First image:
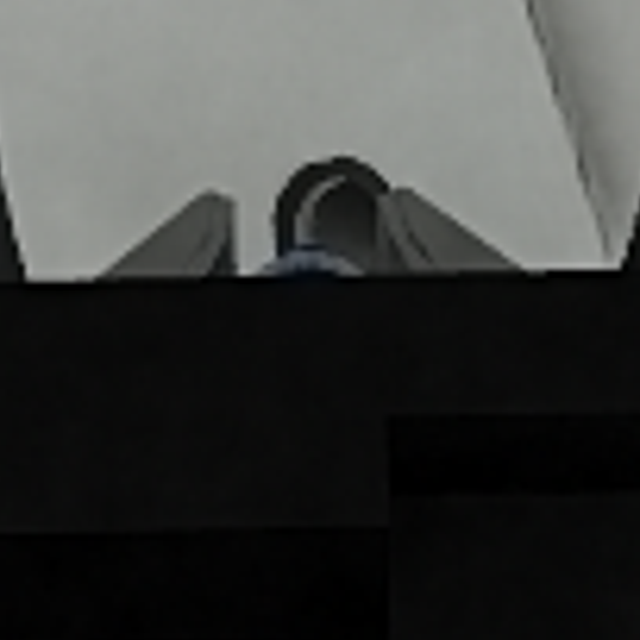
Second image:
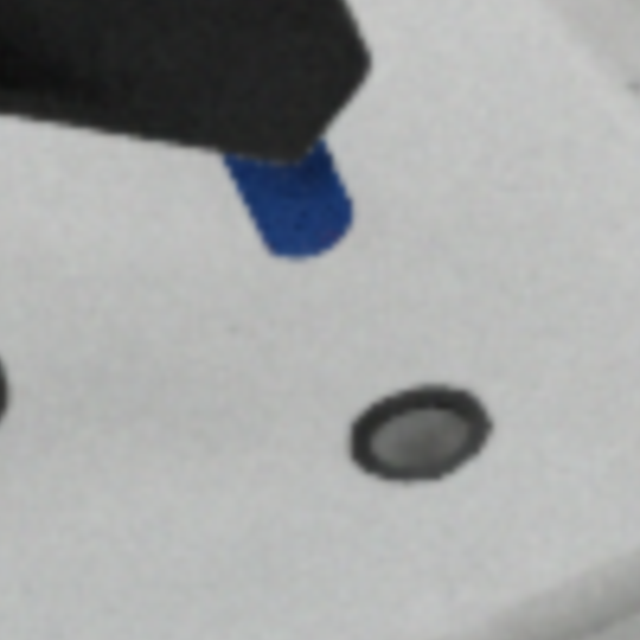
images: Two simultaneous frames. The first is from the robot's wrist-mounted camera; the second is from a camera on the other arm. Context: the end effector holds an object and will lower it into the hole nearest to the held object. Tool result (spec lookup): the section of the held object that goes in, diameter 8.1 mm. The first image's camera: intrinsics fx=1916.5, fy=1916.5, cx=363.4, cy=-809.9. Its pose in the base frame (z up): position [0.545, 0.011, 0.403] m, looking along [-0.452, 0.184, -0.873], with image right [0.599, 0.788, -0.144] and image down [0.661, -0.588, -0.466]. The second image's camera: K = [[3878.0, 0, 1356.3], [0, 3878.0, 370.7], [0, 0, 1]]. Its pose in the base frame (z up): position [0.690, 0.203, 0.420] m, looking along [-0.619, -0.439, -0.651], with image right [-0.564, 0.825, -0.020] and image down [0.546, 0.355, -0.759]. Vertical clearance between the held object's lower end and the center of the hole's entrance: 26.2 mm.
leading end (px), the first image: (305, 297)
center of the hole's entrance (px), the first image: (337, 228)
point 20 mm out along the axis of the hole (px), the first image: (302, 230)
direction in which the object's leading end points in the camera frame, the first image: [-0.03, 0.38, 0.93]
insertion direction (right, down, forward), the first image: [0.14, 0.47, 0.87]
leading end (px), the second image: (307, 223)
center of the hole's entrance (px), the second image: (419, 433)
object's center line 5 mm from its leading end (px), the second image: (290, 185)
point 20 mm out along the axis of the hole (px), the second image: (378, 258)
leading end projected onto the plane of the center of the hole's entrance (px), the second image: (365, 455)
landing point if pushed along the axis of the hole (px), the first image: (351, 287)
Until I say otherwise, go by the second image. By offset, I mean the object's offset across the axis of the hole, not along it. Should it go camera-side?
No.
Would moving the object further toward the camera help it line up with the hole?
No
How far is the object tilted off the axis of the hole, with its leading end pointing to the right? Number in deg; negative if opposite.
6
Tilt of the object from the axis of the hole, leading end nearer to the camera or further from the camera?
further
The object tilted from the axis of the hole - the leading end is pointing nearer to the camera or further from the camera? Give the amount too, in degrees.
further, 10°
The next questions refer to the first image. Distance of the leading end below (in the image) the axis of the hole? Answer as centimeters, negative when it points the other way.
0.50
